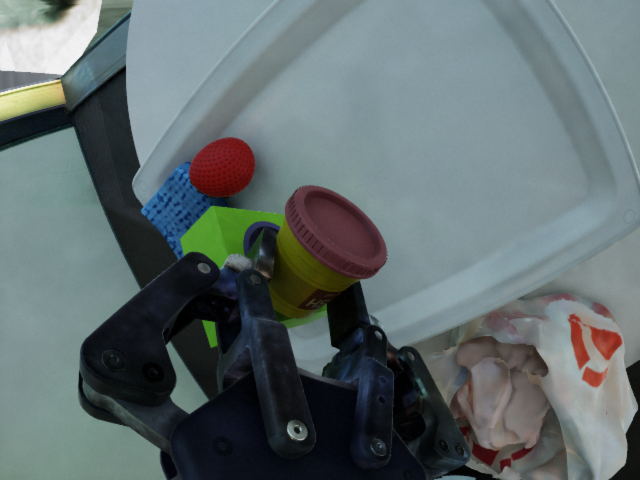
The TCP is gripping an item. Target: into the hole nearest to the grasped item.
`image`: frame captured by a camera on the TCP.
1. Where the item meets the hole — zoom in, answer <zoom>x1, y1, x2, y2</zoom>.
<zoom>210, 170, 470, 430</zoom>
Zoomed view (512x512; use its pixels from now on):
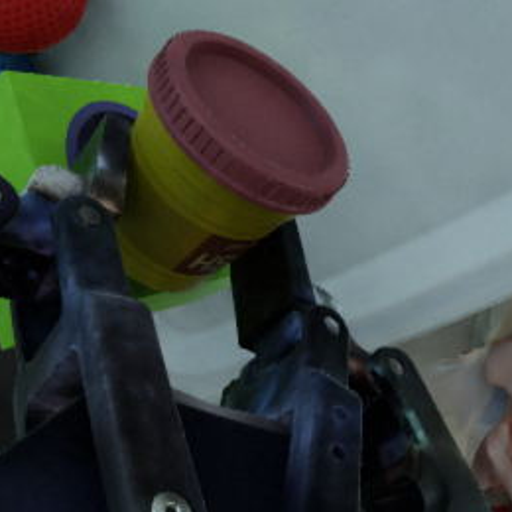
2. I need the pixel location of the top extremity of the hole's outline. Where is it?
(96, 112)
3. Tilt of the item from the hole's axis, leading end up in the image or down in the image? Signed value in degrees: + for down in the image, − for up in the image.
+15.1
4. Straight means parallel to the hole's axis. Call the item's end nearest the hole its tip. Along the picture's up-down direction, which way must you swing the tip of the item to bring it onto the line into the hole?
Upward
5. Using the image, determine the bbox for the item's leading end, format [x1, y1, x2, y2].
[91, 183, 210, 293]
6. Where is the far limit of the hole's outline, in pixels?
(171, 154)
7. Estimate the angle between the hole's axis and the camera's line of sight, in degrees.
51.7°
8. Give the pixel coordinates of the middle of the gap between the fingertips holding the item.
(186, 181)
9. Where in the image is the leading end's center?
(153, 235)
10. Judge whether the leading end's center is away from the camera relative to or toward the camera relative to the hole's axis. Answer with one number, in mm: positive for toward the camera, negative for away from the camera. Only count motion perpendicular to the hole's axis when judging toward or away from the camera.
+15.3
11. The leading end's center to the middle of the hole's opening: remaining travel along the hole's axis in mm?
6.2 mm
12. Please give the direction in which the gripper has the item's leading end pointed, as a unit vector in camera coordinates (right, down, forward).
[-0.55, 0.67, 0.51]
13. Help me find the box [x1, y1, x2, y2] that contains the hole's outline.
[76, 110, 186, 241]
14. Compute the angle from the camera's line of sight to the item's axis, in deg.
49.5°
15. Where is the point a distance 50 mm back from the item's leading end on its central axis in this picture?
(262, 105)
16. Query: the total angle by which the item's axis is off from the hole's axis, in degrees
15.2°
